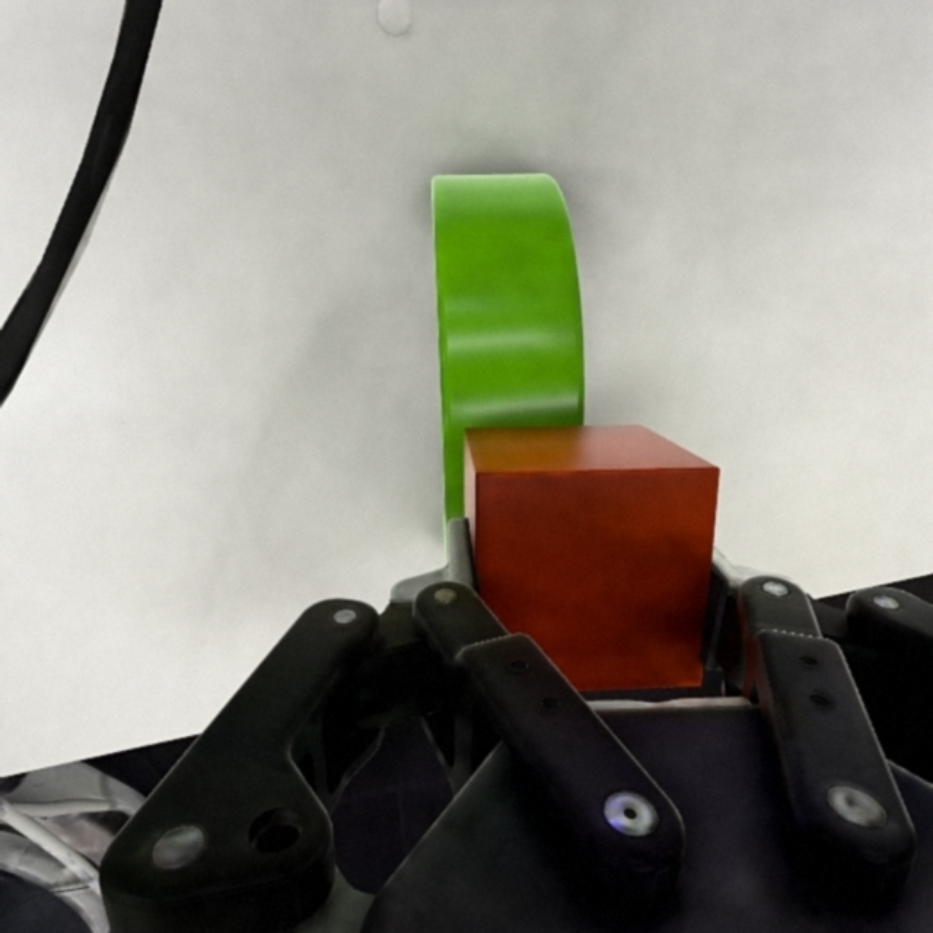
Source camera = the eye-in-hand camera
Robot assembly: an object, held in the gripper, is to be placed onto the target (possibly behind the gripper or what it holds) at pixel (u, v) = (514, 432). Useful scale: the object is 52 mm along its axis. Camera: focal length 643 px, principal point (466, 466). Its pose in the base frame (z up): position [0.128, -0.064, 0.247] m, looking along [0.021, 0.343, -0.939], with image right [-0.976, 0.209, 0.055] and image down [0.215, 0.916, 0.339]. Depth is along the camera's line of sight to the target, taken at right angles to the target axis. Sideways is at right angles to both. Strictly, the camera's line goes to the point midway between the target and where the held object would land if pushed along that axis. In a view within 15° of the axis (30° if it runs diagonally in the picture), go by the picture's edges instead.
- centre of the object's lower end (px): (551, 511)
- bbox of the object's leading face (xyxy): [463, 424, 642, 594]
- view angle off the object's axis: 20.2 degrees
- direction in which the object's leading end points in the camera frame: [-0.05, -0.23, 0.97]
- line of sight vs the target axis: 18.3 degrees
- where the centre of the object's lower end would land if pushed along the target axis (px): (548, 505)
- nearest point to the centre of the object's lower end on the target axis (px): (516, 436)

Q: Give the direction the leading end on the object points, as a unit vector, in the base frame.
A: [0.02, 0.11, -0.99]

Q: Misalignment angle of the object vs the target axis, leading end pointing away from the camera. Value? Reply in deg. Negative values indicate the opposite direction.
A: 6.0

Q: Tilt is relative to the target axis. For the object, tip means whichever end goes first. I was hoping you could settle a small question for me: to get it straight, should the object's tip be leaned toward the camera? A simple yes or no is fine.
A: Yes

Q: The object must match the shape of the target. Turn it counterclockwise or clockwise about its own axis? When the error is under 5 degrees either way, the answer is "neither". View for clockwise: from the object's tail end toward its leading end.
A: neither

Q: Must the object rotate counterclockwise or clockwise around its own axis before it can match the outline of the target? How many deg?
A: counterclockwise, 1.3 degrees

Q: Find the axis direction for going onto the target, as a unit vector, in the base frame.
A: [0.00, 0.00, -1.00]

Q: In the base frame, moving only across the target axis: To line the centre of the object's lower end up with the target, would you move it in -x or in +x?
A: +x

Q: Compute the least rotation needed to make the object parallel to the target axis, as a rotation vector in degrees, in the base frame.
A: [-6, 1, 0]

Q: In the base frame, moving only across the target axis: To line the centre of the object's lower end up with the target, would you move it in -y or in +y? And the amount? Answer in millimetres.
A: -y, 24.6 mm

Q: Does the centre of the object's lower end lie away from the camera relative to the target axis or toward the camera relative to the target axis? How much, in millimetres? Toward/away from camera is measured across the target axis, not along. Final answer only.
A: away, 25.3 mm
